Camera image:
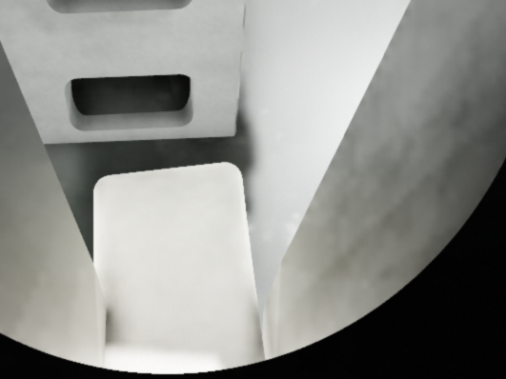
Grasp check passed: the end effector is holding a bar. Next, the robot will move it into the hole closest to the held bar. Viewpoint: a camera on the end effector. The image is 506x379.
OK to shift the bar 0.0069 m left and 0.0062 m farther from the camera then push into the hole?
No. Swing the bar's rear end 8° closer to the camera, pivoting on its leading end. Turn it 7° clockwise, as seen from its rear end. Then make that move, and guide it straight in.

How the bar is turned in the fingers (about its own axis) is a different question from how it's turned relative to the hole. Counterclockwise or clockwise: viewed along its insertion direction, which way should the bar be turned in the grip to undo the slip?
It should be turned clockwise in the grip.

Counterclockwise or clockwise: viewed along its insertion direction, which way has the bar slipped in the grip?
It has slipped counterclockwise in the grip.

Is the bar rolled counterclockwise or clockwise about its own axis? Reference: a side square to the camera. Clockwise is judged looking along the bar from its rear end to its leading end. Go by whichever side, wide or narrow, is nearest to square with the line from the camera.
Counterclockwise
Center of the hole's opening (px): (130, 103)
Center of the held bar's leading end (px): (168, 183)
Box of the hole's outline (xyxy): [61, 73, 194, 131]
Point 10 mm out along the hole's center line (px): (130, 137)
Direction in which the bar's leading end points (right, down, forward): [-0.07, -0.89, 0.46]
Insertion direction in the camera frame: [-0.06, -0.82, 0.58]
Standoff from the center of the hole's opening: 0.0281 m
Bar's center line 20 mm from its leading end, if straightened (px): (174, 276)
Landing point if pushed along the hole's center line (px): (163, 79)
